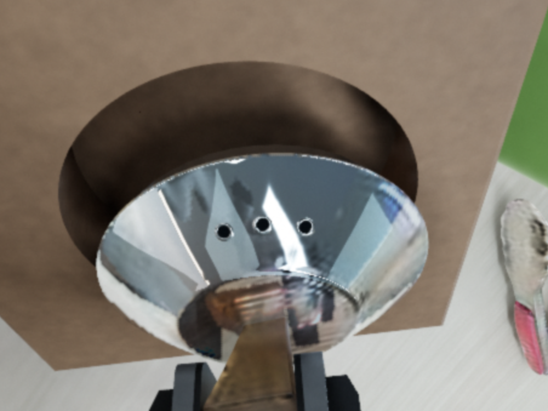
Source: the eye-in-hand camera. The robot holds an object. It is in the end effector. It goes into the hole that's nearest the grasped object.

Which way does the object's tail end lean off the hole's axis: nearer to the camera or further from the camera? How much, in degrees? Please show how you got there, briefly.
Leading end at (260, 254)
30 mm back along its center line: (270, 360)
If it were straight, that would be at (270, 360)
The difference has a component of 0.2 px nearer to the camera
At about 1.99 px/mm, that's 0.2 / 1.99 = 0.1 mm
Its tail end leans asin(0.1 / 30) = 0° that way
So: 0°
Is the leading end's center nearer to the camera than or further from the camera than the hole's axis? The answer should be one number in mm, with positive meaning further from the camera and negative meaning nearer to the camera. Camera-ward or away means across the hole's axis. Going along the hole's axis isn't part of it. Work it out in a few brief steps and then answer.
Leading end at (260, 254), hole at (240, 218)
Gap along the axis ≈ 1.4 mm
Pushed straight in, it lands at (260, 249)
Its miss has a component of 32.7 px further from the camera
Scale that way ≈ 2.61 px/mm
Offset = 32.7 / 2.61 = 12.5 mm
So: 12.5
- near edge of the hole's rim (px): (223, 62)
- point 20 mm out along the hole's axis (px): (245, 289)
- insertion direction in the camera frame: [-0.06, -0.85, 0.53]
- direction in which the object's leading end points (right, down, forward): [-0.06, -0.84, 0.53]
